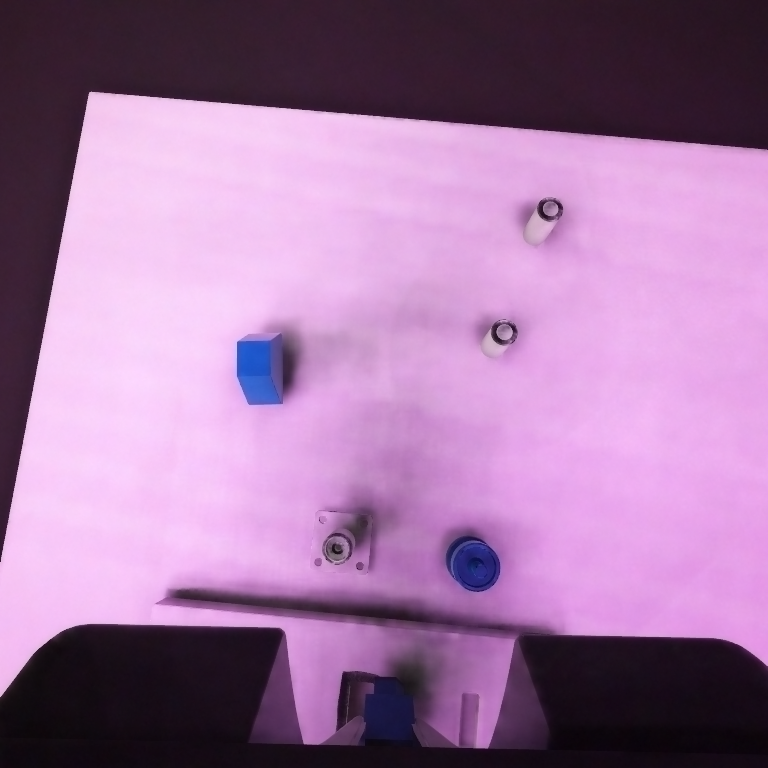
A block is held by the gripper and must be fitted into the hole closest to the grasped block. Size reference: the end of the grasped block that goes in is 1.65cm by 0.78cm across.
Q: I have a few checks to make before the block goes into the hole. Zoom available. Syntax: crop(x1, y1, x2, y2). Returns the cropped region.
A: crop(270, 568, 470, 768)
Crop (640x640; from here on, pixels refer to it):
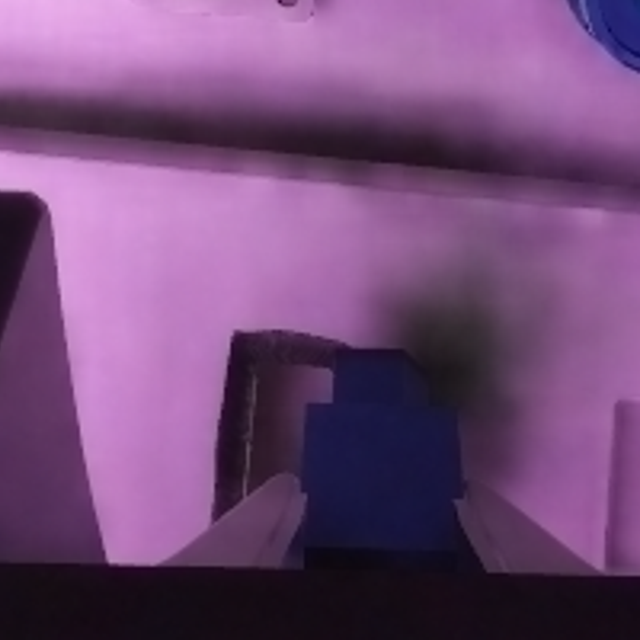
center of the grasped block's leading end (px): [378, 441]
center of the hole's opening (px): [301, 478]
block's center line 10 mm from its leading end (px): [378, 524]
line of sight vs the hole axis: 21°
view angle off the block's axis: 35°
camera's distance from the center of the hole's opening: 18.4 cm
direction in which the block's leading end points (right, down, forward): [0.01, -0.10, 0.99]
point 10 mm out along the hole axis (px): [296, 530]
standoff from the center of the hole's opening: 3.9 mm
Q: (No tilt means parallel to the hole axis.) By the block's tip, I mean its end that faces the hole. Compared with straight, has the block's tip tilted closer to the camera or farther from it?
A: Closer to the camera.
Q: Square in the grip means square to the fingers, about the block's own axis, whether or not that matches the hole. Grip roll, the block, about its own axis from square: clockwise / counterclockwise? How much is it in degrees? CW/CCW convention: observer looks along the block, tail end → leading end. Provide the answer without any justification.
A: clockwise, 1°
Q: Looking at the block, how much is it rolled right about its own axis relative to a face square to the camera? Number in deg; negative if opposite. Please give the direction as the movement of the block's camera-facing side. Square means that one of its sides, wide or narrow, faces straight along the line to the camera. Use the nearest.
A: 1
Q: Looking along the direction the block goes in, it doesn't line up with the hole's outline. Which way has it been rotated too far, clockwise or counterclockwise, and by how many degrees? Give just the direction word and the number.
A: counterclockwise 4
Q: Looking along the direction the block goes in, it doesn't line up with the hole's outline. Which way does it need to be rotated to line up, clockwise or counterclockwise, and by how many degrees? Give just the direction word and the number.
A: clockwise 4
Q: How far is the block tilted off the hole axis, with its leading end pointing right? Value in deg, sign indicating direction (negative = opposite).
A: 0
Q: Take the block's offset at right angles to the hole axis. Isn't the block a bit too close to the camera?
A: Yes
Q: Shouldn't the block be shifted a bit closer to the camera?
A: No
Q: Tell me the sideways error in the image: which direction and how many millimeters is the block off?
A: Right, 6.5 mm
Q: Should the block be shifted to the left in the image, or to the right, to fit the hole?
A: It should be shifted to the left.
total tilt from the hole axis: 15°
